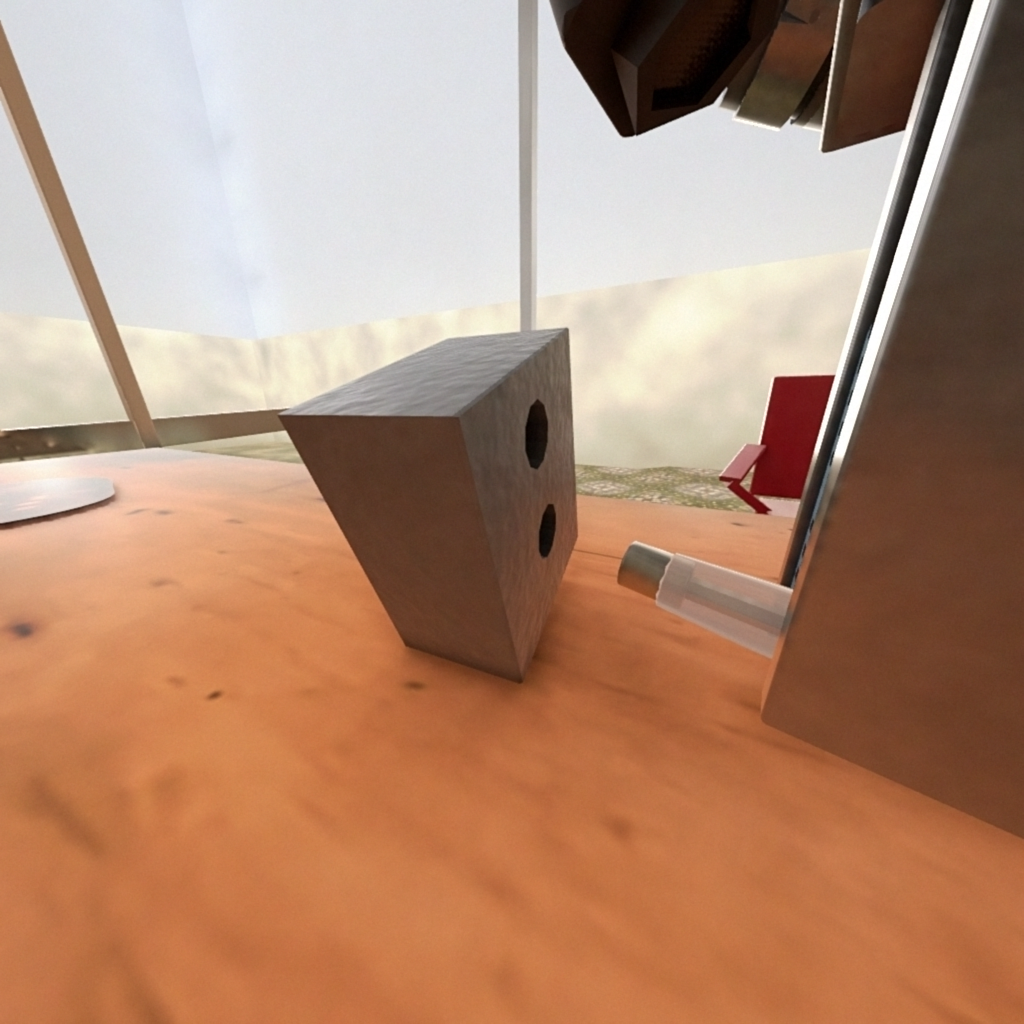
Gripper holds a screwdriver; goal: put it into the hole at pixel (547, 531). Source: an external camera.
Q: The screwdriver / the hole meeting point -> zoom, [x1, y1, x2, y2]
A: [400, 320, 850, 770]
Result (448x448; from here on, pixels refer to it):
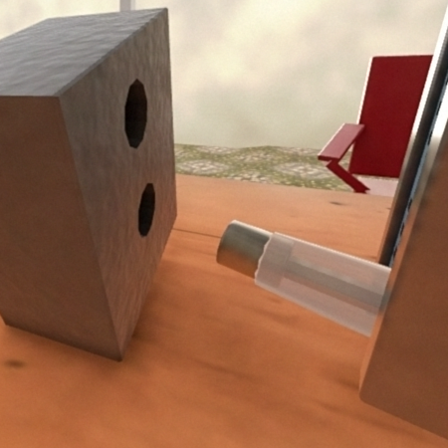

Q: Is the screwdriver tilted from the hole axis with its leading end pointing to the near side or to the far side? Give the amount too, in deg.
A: 9 deg to the far side

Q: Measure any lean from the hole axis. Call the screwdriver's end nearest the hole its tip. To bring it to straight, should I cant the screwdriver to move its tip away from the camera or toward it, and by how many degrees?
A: Tip toward the camera, 9°

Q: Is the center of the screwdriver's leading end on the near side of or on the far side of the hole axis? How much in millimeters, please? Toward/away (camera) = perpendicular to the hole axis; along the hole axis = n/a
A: 9.1 mm to the near side

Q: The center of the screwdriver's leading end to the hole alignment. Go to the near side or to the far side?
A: Far side

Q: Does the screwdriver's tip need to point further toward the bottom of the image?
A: Yes

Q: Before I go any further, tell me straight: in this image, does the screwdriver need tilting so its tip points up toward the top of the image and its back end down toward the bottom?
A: No

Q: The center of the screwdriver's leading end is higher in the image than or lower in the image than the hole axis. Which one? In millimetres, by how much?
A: 4.0 mm lower

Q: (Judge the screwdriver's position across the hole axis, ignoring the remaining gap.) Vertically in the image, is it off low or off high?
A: Low
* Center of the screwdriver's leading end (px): (224, 241)
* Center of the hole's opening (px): (147, 210)
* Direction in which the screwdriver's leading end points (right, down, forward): [-0.80, -0.30, 0.52]
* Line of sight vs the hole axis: 74 deg
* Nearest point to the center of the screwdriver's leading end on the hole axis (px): (230, 222)
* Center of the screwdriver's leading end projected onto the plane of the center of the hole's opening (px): (132, 226)
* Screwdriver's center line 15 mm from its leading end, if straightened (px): (316, 256)
